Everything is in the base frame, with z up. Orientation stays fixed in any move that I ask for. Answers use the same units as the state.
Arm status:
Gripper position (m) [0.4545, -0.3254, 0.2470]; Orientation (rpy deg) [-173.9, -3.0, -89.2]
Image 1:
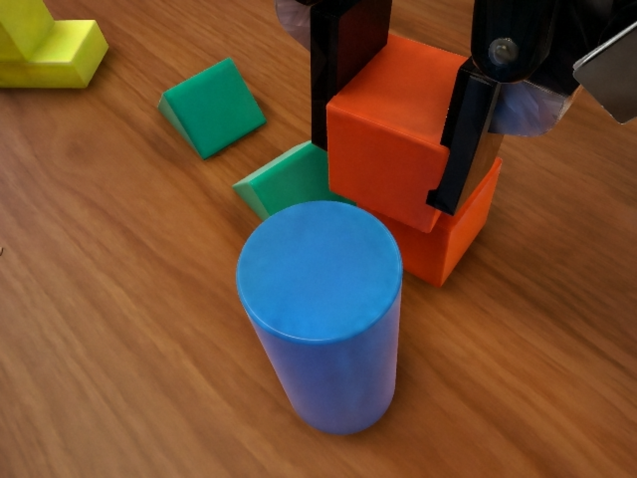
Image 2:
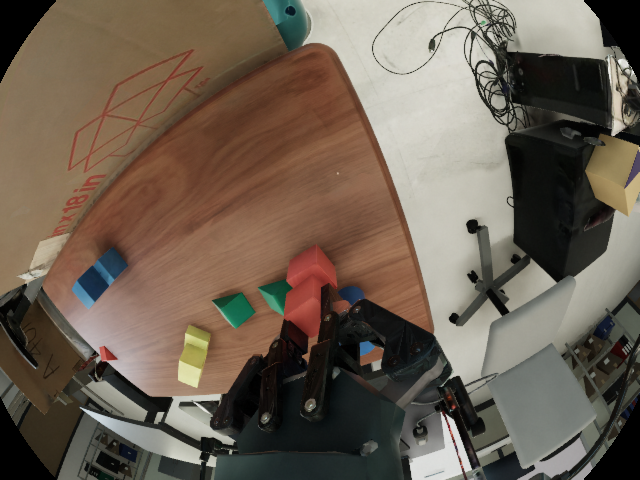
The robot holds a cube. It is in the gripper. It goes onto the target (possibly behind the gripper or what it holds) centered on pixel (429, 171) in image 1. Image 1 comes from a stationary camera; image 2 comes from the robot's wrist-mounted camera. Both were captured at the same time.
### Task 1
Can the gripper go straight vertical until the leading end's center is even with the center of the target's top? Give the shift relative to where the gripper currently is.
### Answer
[0.0000, 0.0000, -0.0023]
